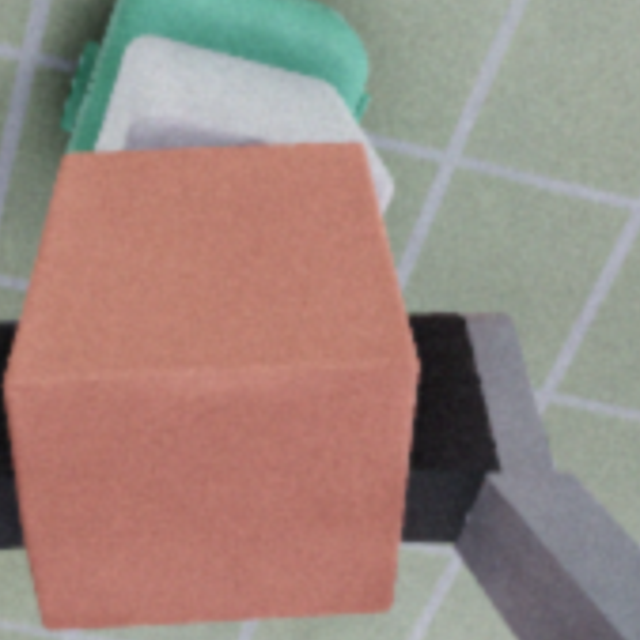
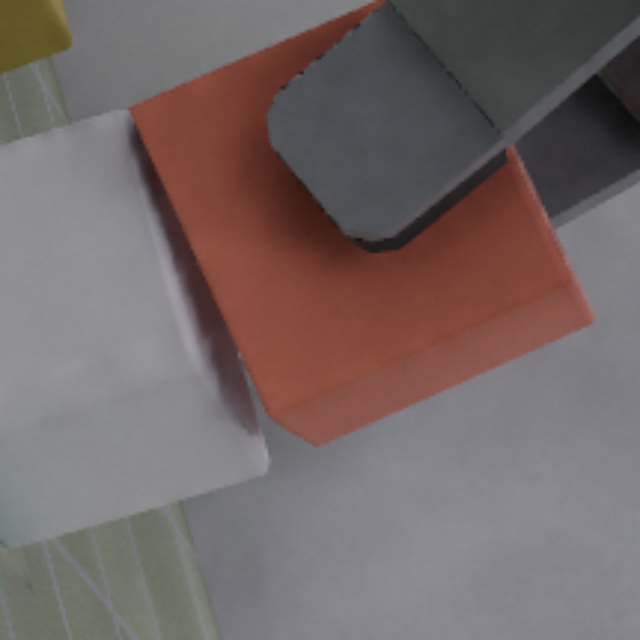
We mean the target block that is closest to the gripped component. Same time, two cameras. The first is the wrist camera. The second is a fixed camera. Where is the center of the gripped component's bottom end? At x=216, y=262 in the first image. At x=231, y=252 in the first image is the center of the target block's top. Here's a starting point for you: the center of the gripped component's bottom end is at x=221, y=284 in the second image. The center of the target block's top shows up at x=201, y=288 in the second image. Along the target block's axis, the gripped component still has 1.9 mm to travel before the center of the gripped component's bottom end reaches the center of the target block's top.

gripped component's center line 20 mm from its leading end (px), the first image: x=221, y=394
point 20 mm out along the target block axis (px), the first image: x=241, y=366
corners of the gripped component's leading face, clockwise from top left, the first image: x=62, y=147, x=365, y=139, x=350, y=363, x=87, y=369
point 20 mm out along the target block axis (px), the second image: x=380, y=223
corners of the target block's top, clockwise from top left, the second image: x=120, y=87, x=203, y=228, x=280, y=483, x=199, y=355
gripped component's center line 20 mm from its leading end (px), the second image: x=394, y=203
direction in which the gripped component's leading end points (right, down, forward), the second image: [-0.90, 0.43, 0.00]
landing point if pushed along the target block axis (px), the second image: x=204, y=290
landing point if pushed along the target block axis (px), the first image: x=216, y=253
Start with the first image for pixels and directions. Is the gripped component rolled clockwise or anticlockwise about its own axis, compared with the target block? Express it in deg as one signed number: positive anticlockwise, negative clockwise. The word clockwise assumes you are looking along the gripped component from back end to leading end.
18
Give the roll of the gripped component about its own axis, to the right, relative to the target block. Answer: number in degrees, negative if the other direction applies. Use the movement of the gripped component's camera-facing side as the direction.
-18
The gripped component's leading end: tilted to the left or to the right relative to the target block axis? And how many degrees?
right, 1 degree
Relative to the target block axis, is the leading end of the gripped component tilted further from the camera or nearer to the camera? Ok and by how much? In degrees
nearer, 5 degrees
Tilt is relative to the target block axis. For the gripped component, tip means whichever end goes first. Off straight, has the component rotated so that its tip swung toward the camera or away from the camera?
Toward the camera
